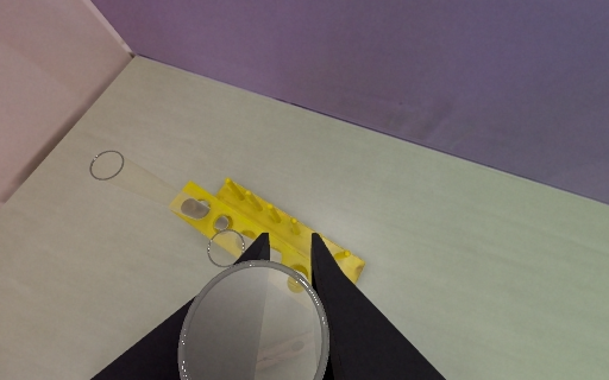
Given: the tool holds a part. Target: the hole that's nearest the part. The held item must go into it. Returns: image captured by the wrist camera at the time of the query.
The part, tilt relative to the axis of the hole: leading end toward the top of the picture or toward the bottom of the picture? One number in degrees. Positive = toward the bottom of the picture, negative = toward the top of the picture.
1
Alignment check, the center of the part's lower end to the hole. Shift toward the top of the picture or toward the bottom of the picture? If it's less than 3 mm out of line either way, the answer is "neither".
Up
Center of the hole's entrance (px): (297, 275)
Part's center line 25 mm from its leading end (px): (296, 282)
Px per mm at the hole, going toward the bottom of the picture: 1.1
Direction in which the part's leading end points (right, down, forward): [0.00, 0.35, 0.94]
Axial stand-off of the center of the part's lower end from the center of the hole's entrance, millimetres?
Hard to tell when looking along the axis: about 0 to 25 mm. A look from the side would help.
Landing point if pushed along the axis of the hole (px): (297, 281)
